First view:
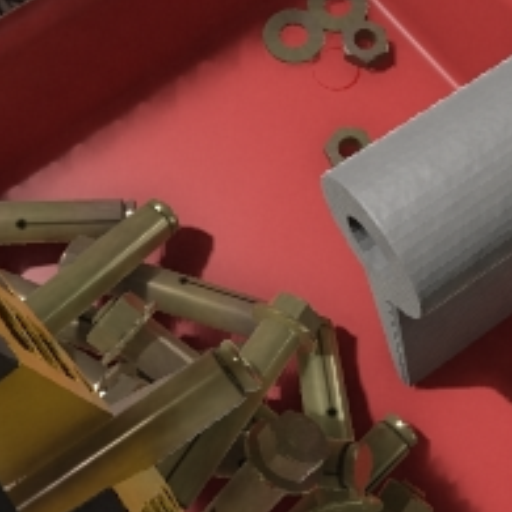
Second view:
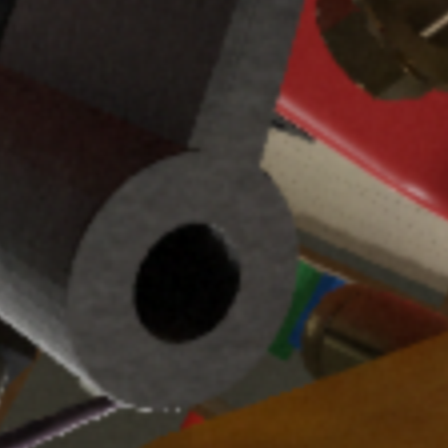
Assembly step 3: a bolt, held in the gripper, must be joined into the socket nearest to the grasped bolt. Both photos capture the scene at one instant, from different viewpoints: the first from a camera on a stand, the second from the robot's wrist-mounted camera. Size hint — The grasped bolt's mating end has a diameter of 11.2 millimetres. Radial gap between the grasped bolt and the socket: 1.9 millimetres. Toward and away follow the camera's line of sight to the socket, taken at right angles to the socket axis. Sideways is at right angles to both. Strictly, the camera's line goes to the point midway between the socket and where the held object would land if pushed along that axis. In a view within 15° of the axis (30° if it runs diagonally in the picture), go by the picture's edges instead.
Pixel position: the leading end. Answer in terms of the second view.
(340, 333)
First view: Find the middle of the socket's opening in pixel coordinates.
(369, 248)
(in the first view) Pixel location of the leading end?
(245, 361)
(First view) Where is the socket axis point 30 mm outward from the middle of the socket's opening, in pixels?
(235, 337)
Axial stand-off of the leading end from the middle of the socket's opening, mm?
31 mm
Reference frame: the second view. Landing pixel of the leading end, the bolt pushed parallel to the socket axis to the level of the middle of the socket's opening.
(176, 246)
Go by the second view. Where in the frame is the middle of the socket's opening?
(188, 283)
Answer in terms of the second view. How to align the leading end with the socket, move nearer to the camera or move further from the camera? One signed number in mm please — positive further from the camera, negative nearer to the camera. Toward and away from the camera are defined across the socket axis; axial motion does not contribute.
4
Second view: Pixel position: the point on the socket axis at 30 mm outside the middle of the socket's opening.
(346, 371)
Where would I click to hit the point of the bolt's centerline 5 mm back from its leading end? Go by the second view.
(371, 347)
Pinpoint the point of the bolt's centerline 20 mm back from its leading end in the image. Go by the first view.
(151, 428)
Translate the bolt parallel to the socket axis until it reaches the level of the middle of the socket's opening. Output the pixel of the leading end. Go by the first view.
(381, 270)
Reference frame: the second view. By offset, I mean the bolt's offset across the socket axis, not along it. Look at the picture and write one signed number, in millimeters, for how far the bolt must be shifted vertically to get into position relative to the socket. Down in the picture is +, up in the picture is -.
+3 mm
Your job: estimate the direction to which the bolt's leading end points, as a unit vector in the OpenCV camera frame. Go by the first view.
[0.80, -0.57, 0.21]
